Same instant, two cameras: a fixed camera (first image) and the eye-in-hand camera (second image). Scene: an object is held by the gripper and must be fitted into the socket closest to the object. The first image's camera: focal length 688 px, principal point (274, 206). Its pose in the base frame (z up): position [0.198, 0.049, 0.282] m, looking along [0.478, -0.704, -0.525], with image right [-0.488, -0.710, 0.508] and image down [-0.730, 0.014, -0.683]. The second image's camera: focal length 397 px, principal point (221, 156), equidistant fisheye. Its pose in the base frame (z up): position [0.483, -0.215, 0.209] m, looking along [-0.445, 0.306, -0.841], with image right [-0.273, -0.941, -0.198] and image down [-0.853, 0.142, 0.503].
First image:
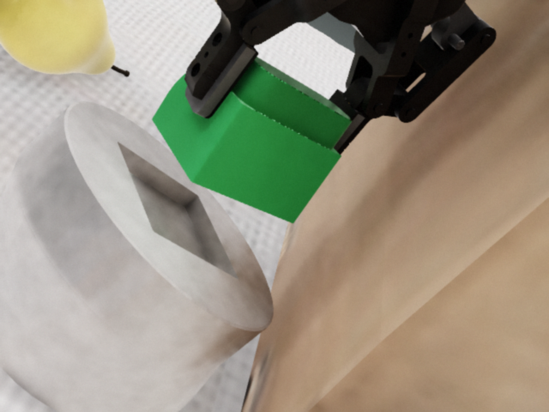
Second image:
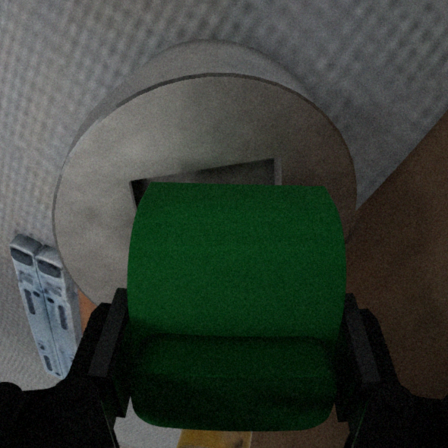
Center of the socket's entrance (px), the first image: (178, 211)
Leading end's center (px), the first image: (221, 170)
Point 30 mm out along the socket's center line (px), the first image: (224, 171)
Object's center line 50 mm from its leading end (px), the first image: (278, 84)
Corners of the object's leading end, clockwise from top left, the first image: (151, 118), (245, 161), (294, 224), (191, 181)
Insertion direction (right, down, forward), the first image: [-0.75, 0.63, 0.20]
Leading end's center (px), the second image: (235, 260)
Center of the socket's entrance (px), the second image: (213, 232)
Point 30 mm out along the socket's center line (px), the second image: (227, 276)
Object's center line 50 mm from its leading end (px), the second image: (235, 356)
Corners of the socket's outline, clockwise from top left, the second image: (128, 181), (281, 156), (281, 271), (155, 295)
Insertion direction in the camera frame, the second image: [-0.20, -0.40, 0.89]
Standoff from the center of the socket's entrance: 28.0 mm
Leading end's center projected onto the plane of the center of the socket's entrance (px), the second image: (220, 220)
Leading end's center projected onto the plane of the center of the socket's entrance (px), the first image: (180, 206)
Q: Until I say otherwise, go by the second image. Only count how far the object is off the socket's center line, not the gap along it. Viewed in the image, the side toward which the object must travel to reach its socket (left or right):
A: Left
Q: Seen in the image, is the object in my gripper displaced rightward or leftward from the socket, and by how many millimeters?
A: Rightward, 4.8 mm
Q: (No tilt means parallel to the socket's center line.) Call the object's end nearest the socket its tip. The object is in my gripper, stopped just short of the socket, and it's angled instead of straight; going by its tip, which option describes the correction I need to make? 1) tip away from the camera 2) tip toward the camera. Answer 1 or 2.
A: 2
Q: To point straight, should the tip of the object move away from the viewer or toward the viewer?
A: toward
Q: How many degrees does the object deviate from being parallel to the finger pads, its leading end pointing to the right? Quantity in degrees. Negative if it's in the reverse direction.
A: 0
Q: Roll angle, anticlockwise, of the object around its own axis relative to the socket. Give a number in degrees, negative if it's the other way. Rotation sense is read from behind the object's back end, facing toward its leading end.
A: -6
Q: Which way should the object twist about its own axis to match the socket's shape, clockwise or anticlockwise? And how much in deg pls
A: Anticlockwise, 6°
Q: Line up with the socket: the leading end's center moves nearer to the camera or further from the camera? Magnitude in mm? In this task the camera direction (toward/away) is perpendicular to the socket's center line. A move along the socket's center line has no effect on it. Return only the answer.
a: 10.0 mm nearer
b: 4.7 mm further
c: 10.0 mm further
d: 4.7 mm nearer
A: b
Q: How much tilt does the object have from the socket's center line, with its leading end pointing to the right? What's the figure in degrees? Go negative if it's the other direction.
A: +11
